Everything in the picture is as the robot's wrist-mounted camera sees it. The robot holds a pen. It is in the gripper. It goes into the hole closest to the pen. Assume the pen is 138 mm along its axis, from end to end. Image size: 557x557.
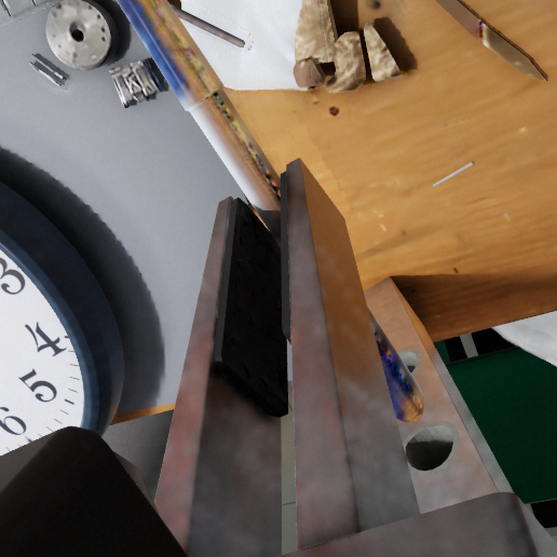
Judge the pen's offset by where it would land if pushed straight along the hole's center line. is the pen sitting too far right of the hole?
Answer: yes

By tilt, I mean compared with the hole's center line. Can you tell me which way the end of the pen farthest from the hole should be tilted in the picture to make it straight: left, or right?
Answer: Left

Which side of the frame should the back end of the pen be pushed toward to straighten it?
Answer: Left

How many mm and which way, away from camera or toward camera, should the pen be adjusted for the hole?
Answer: 11.9 mm away from the camera.
